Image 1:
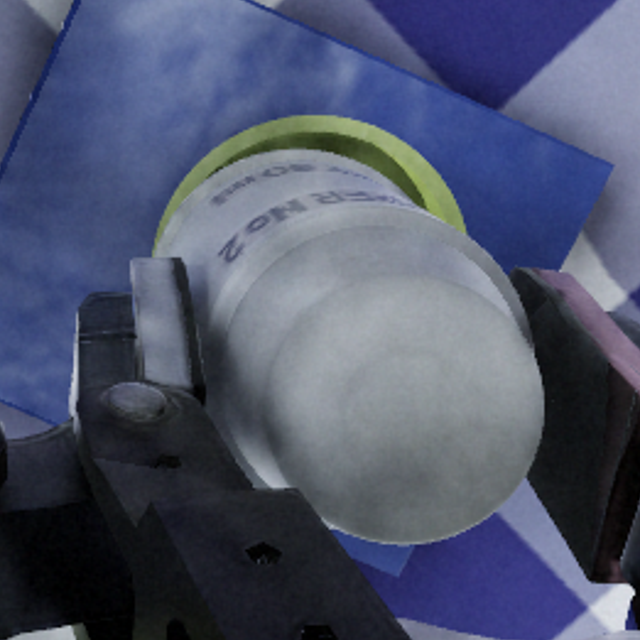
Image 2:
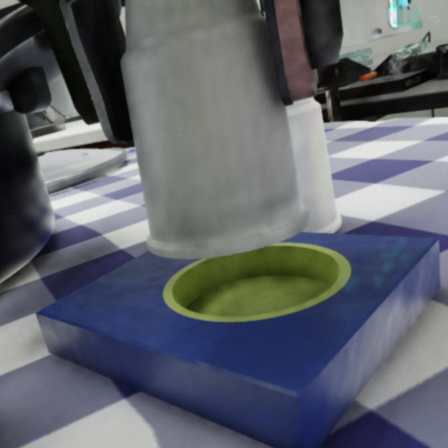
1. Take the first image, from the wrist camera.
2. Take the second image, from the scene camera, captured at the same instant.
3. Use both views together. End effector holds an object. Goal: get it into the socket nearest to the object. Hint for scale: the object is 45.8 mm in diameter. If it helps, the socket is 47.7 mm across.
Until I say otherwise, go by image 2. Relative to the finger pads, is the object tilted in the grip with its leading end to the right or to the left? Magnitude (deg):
0°
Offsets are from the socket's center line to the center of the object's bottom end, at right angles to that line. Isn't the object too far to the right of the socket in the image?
No
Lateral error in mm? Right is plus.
-5.0 mm
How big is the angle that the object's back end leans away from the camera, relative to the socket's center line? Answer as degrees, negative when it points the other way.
+3
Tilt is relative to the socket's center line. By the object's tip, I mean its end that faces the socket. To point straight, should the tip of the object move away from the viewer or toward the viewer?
away
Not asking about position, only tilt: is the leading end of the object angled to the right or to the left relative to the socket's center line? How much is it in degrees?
1° left
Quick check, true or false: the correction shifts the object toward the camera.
True
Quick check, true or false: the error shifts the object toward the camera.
False
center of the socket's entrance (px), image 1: [310, 273]
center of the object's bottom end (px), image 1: [294, 294]
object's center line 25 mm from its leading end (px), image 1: [325, 327]
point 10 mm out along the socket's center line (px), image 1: [321, 286]
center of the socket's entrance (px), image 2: [251, 276]
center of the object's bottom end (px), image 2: [226, 232]
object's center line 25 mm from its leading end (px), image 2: [211, 144]
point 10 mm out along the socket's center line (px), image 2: [246, 244]
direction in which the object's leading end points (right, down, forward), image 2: [0.21, 0.94, 0.28]
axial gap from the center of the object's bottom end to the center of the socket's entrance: 1.45 cm
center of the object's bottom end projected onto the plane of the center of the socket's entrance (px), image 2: [234, 277]
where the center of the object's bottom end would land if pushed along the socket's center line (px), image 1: [279, 274]
